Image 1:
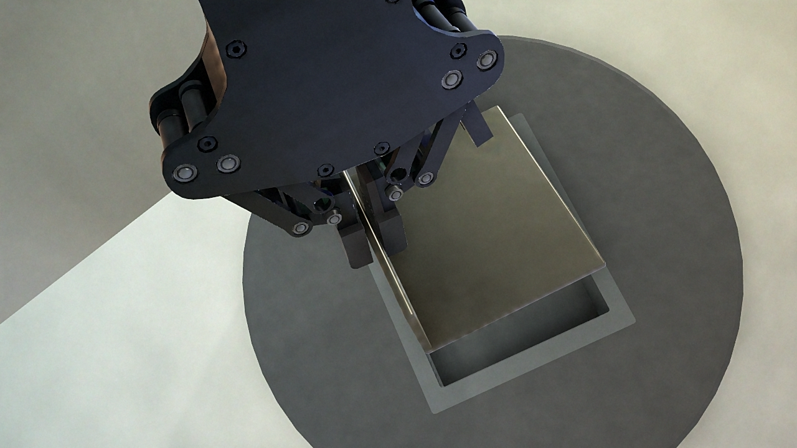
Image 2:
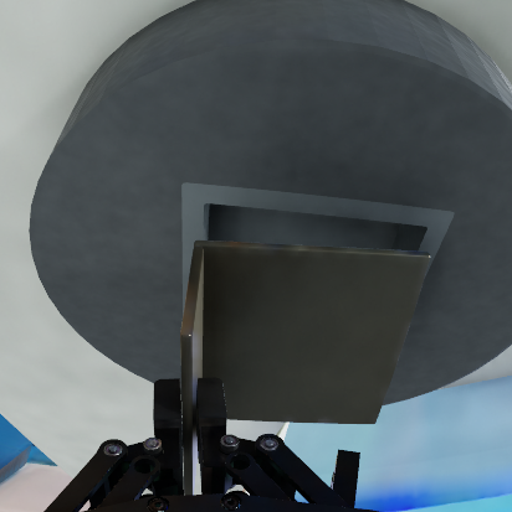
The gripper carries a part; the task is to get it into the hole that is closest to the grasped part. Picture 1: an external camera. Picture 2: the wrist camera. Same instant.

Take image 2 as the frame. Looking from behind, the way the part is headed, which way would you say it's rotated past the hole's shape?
Counterclockwise.
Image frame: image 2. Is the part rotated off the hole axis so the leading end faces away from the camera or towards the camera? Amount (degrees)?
12° away
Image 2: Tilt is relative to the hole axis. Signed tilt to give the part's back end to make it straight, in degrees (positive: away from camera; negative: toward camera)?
+12°
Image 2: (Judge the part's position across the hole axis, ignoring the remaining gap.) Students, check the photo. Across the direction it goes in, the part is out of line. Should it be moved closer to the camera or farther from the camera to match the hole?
Farther
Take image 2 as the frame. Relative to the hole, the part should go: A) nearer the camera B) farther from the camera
B
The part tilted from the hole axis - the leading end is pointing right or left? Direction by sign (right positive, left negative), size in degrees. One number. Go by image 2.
-4
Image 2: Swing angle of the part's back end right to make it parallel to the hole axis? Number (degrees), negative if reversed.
-4
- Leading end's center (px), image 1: (465, 221)
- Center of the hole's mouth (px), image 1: (479, 255)
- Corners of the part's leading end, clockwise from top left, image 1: (344, 182), (498, 108), (606, 267), (426, 356)
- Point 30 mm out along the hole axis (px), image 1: (478, 240)
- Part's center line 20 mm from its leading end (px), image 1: (460, 196)
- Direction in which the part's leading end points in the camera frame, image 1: [0.19, 0.44, 0.88]
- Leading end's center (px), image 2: (299, 343)
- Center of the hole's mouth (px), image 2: (299, 294)
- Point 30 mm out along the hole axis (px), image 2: (298, 363)
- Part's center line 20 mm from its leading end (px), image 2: (302, 388)
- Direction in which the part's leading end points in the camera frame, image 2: [0.10, -0.59, 0.80]
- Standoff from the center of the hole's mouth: 27.7 mm
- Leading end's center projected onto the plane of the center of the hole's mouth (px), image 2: (300, 279)
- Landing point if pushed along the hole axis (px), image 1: (467, 237)
